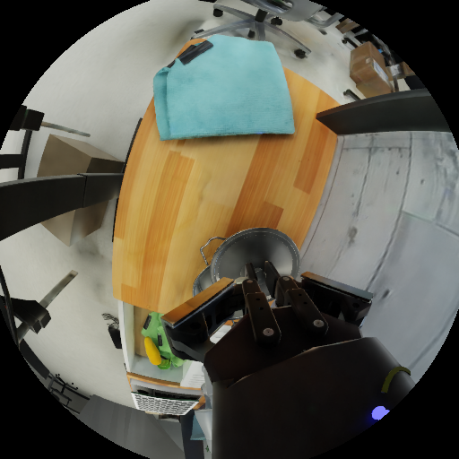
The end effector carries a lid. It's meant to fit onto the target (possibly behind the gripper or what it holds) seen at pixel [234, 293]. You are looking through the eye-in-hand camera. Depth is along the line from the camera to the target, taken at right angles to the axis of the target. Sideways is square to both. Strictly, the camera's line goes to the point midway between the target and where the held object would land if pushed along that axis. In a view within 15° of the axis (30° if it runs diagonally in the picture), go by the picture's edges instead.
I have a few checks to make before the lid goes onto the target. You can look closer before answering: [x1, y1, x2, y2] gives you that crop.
[110, 100, 360, 350]
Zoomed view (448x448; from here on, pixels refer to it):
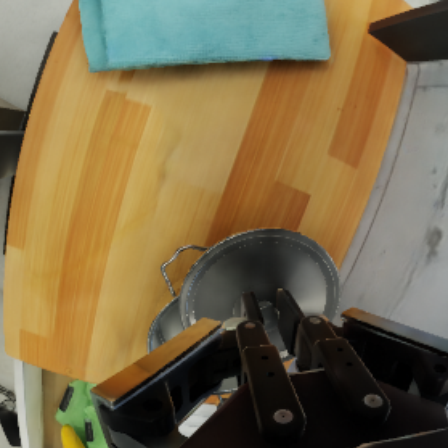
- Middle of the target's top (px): [221, 346]
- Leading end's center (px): [262, 305]
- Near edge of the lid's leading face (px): [236, 232]
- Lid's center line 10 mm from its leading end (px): [265, 315]
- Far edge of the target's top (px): [243, 390]
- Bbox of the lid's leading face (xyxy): [179, 226, 338, 364]
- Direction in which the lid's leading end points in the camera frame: [-0.02, -0.33, 0.94]
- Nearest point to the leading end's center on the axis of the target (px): [223, 354]
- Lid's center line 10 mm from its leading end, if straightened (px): [267, 314]
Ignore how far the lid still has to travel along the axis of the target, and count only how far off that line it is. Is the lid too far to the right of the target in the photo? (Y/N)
Y
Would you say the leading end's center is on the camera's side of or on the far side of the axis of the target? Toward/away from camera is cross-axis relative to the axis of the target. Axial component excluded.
Camera's side
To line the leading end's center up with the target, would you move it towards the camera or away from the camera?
Away
